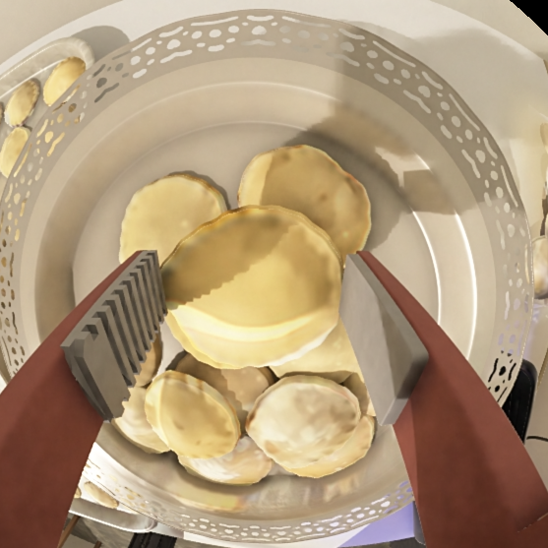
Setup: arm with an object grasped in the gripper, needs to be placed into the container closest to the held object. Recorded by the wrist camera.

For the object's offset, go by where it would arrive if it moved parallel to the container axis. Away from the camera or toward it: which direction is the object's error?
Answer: Toward the camera.
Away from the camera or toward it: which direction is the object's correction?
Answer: Away from the camera.
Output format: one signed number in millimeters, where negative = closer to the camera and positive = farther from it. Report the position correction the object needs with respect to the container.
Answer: 23.0
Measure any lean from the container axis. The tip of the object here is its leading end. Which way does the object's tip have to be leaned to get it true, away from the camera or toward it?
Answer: Away
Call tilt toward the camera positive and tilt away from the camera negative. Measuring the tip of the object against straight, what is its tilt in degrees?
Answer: +4°
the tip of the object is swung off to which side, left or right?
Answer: left
